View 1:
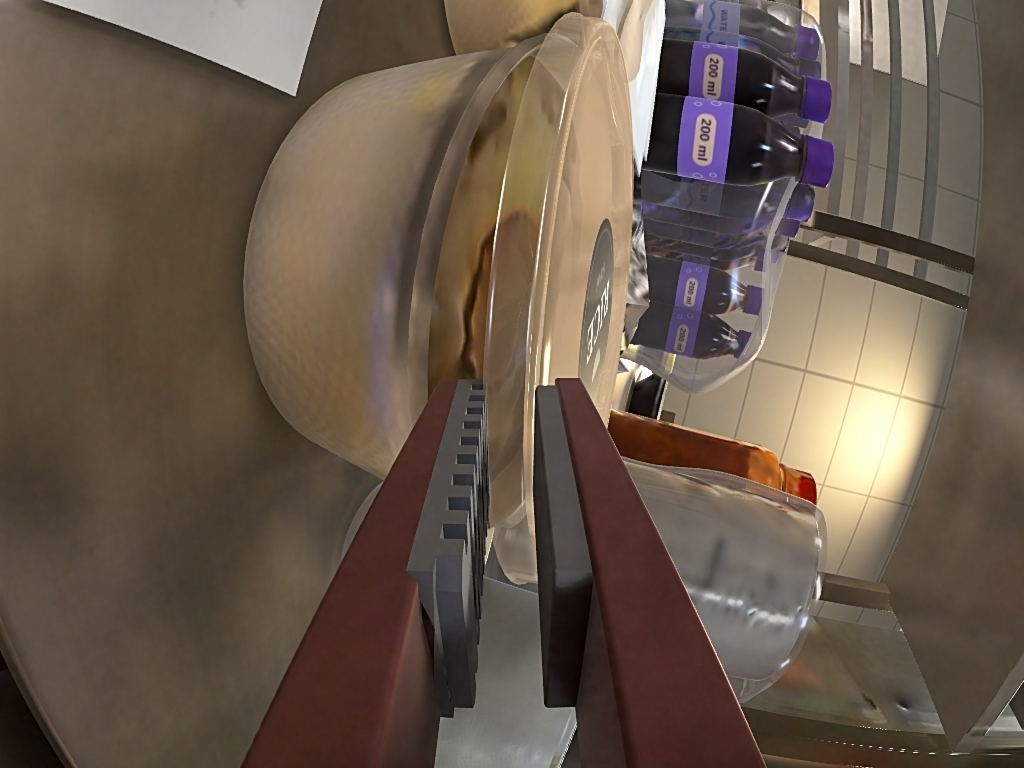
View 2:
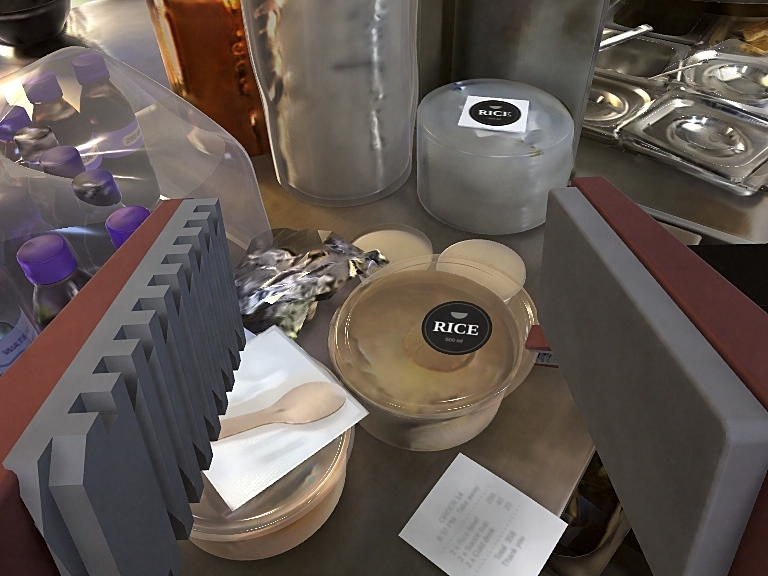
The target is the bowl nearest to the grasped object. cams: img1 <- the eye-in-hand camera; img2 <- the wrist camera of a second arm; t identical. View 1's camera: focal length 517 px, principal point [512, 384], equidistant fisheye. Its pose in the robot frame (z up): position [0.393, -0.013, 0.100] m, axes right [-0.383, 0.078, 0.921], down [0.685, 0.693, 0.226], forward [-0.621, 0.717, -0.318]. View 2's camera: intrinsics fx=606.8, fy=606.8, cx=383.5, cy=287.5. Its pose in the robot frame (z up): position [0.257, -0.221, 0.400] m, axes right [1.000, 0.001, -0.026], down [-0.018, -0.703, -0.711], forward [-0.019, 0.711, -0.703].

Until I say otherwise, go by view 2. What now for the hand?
Tilt the grasped object's rear end 5.5° to the right and 2.0° further from the camera, pivoting on its leading end. Shift the grasped object 8.0 mm to the left and 3.2 mm further from the camera. Then push it straight on.
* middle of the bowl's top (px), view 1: [554, 290]
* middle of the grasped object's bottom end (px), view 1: [581, 301]
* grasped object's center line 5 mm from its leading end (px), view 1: [599, 304]
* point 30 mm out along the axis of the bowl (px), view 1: [655, 310]
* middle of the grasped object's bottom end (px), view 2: [435, 328]
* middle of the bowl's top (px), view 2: [424, 334]
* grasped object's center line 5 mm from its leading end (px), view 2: [434, 324]
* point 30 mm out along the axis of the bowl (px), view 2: [424, 306]
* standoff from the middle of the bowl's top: 10.5 mm
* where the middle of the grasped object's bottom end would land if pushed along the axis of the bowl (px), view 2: [434, 338]
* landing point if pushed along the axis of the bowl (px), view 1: [545, 295]

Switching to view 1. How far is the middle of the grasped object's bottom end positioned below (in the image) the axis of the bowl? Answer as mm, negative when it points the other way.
1.7
